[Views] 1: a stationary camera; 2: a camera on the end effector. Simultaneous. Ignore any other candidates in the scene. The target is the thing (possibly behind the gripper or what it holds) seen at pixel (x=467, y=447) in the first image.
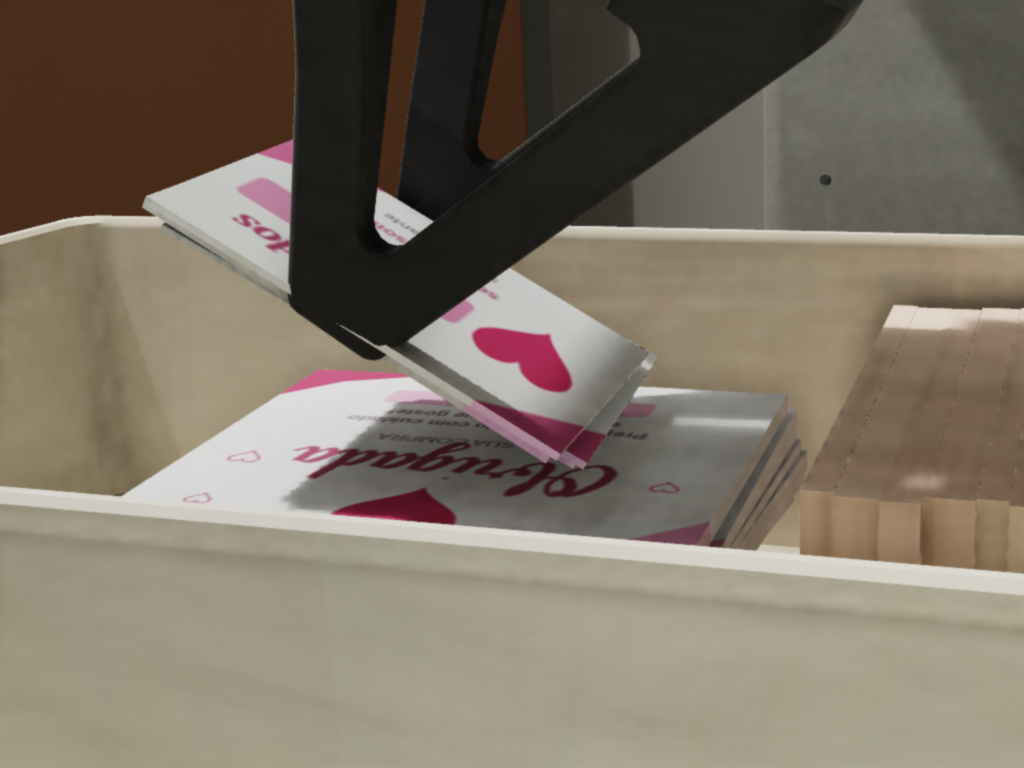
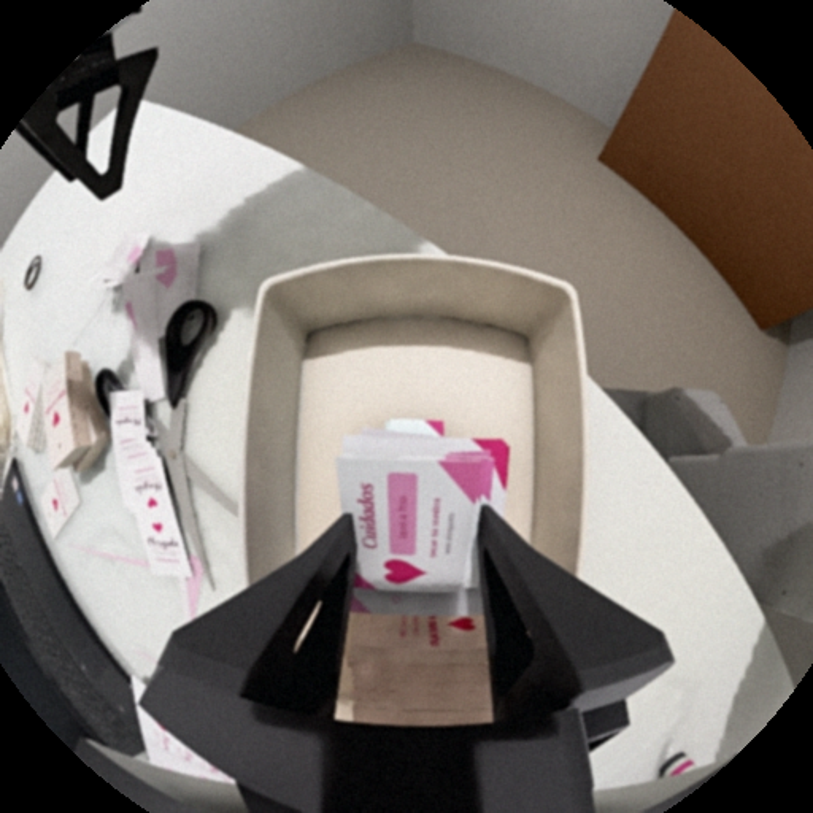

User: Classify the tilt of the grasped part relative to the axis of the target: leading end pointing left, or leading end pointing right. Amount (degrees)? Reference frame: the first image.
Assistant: Left, 27°
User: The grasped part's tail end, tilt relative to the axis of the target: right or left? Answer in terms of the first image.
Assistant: Right
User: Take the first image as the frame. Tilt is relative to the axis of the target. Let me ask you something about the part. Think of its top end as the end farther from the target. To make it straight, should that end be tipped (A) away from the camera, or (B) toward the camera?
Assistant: A
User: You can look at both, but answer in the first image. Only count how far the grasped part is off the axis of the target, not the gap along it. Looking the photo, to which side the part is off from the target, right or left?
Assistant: Left
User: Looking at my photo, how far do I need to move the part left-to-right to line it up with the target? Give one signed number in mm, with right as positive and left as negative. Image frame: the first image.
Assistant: +5.0 mm
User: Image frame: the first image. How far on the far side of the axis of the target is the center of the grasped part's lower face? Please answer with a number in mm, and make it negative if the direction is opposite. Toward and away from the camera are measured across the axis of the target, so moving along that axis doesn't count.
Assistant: 3.0
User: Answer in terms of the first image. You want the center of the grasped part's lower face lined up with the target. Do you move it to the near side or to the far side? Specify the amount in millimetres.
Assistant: Near side, 3.0 mm
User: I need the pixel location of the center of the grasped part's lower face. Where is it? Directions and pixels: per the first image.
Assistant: [424, 301]
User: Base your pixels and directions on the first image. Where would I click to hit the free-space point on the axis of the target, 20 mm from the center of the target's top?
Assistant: [459, 316]
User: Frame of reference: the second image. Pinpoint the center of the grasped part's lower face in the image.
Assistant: [424, 531]
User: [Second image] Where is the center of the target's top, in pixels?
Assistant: [421, 532]
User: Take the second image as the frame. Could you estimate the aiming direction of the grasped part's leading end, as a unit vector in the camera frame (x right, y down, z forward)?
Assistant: [0.05, -0.37, 0.93]
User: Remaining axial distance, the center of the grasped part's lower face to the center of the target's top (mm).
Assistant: 21.8 mm
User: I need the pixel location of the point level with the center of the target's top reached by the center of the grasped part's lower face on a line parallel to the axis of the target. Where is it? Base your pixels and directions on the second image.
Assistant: [423, 519]
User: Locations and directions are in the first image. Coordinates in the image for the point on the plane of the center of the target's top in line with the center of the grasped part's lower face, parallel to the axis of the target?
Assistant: [434, 443]
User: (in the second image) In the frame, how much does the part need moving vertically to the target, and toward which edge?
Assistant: 5.7 mm, toward the bottom edge
